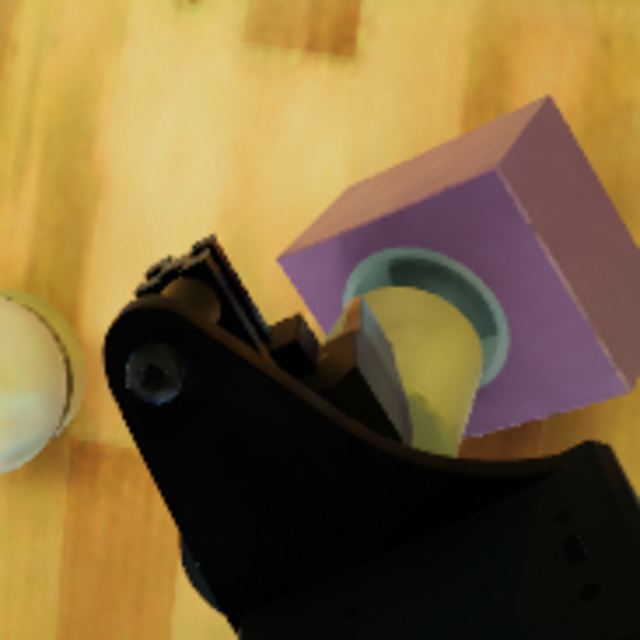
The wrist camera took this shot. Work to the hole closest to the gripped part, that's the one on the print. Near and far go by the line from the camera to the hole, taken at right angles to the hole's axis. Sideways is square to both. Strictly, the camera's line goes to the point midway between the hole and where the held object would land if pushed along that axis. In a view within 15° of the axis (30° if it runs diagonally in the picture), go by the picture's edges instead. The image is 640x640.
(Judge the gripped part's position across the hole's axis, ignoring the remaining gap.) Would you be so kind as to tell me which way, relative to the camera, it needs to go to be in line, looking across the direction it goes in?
Toward the camera
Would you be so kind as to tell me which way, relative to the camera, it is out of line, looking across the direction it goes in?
Away from the camera
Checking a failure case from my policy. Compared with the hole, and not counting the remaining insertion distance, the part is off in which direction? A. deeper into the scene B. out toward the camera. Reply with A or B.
A
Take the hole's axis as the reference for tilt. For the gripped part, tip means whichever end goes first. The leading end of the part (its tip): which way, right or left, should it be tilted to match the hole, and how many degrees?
Right, 7°
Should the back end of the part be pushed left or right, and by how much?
Left, 7°
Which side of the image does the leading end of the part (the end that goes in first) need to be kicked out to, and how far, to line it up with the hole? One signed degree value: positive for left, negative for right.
-7°
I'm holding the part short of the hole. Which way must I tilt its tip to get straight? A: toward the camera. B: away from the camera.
A
